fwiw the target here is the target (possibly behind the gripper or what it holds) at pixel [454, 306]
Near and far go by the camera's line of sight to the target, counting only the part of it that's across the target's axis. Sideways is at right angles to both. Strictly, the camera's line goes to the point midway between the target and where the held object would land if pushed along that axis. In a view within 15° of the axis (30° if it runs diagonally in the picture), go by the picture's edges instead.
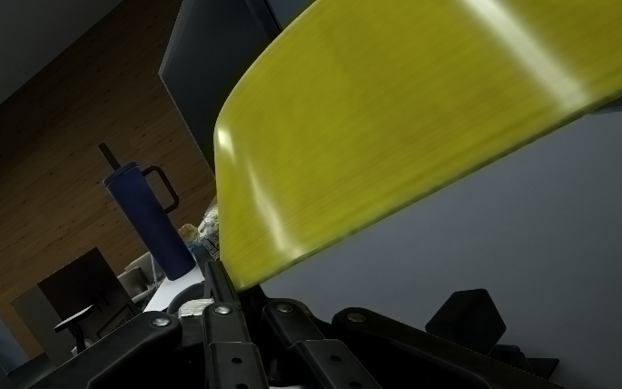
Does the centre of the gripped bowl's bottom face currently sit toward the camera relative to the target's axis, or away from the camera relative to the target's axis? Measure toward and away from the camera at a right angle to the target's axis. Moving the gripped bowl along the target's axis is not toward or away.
toward
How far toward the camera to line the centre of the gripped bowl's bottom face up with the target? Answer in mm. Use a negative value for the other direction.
-16.7
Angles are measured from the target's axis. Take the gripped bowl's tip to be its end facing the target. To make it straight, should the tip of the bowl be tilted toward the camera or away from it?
The tip should be tilted 15° away from the camera.
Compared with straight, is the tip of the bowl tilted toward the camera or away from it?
The tip is tilted 15° toward the camera.
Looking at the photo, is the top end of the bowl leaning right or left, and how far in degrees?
Left, 2°
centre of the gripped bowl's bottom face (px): (433, 193)
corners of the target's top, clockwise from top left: (452, 290), (486, 286), (456, 324), (422, 326)
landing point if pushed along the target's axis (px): (496, 312)
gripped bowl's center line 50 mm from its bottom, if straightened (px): (370, 74)
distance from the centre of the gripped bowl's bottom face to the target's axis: 20.7 mm
